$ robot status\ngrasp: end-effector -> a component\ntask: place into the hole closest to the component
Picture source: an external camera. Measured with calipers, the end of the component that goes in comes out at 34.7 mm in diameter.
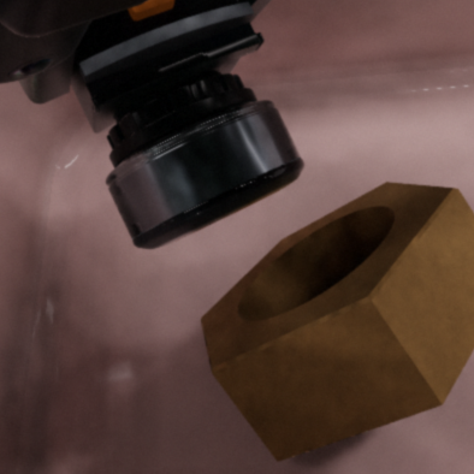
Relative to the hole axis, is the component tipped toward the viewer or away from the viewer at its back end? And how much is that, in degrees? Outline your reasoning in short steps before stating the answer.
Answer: If it were straight, the component would be seen about 82° from end-on
It's seen about 89° from end-on
Its back end leans 89 - 82 = 7° away from the viewer, so its leading end points toward the viewer
Final answer: away, 7°
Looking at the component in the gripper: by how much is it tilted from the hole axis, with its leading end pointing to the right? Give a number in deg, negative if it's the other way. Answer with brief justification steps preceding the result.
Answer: Leading end at [226, 216]
30 mm back along its center line: [156, 72]
If it were straight, that would be at [131, 81]
The difference has a component of 25.6 px to the right
At about 5.44 px/mm, that's 25.6 / 5.44 = 4.7 mm
Its back end leans asin(4.7 / 30) = 9° that way, so its leading end points to the left
Final answer: -9
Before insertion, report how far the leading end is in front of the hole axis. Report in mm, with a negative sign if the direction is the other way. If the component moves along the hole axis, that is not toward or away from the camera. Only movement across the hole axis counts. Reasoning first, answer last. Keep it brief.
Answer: Leading end at [226, 216], hole at [313, 260]
Gap along the axis ≈ 20.1 mm
Pushed straight in, it lands at [286, 301]
Its miss has a component of 17.9 px toward the viewer
Scale that way ≈ 1.54 px/mm
Offset = 17.9 / 1.54 = 11.6 mm
Final answer: 11.6
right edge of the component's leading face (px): [305, 177]
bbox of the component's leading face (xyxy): [145, 177, 305, 255]
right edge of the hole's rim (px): [388, 207]
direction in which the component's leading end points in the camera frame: [0.44, 0.90, -0.02]
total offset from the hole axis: 14.9 mm
